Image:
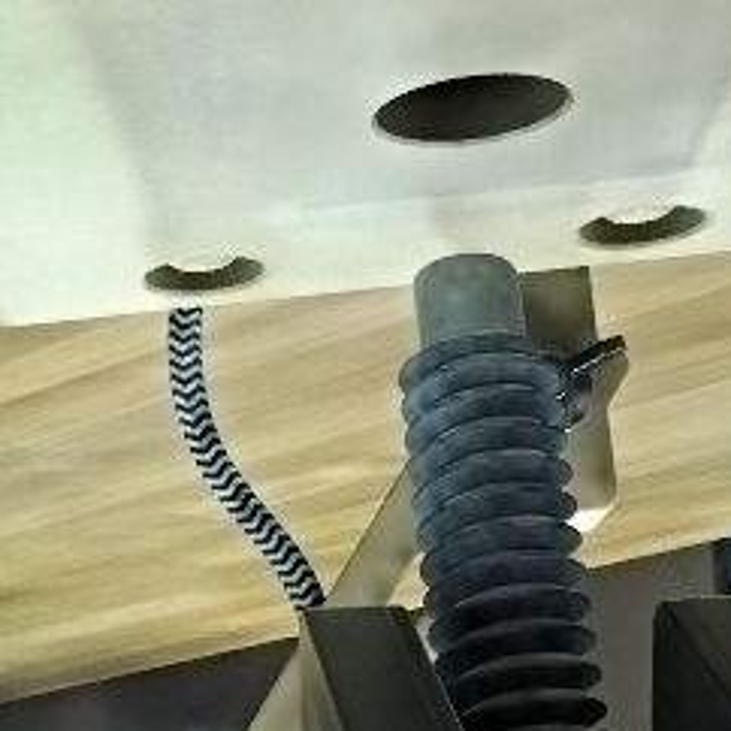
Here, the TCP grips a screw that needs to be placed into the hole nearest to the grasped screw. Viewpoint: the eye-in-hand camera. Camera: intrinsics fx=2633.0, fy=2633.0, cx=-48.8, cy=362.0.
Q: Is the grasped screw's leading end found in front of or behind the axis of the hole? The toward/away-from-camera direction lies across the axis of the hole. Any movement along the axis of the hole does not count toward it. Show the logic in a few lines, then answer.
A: Leading end at [463, 273], hole at [471, 111]
Gap along the axis ≈ 13.4 mm
Pushed straight in, it lands at [443, 99]
Its miss has a component of 15.8 px toward the viewer
Scale that way ≈ 4.78 px/mm
Offset = 15.8 / 4.78 = 3.3 mm
Answer: In front
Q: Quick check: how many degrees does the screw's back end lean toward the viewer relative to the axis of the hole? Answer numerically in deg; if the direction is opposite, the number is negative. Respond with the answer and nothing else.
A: 10
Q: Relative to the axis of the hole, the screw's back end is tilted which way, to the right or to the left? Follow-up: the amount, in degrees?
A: Right, 1°
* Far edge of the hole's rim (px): [474, 143]
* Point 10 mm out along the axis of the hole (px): [486, 239]
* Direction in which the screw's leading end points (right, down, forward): [-0.03, -0.90, 0.43]
